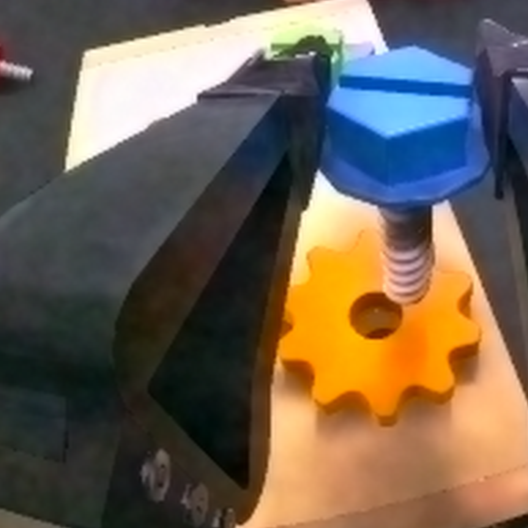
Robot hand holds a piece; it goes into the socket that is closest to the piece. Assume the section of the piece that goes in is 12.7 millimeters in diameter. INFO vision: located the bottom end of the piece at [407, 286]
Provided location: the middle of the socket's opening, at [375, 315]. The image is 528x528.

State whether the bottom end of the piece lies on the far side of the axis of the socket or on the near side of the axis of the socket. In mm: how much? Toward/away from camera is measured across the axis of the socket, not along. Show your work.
Leading end at [407, 286], socket at [375, 315]
Gap along the axis ≈ 11.0 mm
Pushed straight in, it lands at [408, 306]
Its miss has a component of 5.6 px to the far side
Scale that way ≈ 3.5 px/mm
Offset = 5.6 / 3.5 = 1.6 mm
Final answer: far side, 1.6 mm

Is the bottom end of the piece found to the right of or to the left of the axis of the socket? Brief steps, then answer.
Leading end at [407, 286], socket at [375, 315]
Gap along the axis ≈ 11.0 mm
Pushed straight in, it lands at [408, 306]
Its miss has a component of 33.2 px right
Scale that way ≈ 3.97 px/mm
Offset = 33.2 / 3.97 = 8.4 mm
Final answer: right

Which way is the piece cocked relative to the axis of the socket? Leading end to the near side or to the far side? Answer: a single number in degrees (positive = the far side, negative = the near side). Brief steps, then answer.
Leading end at [407, 286]
50 mm back along its center line: [402, 125]
If it were straight, that would be at [402, 153]
The difference has a component of 29.4 px to the far side
At about 4.17 px/mm, that's 29.4 / 4.17 = 7.1 mm
Its upper end leans asin(7.1 / 50) = 8° that way, so its leading end points to the near side
Final answer: -8

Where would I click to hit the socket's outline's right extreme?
[402, 313]

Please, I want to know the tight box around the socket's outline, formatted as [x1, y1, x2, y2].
[348, 291, 402, 339]

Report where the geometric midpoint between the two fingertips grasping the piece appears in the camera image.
[405, 44]
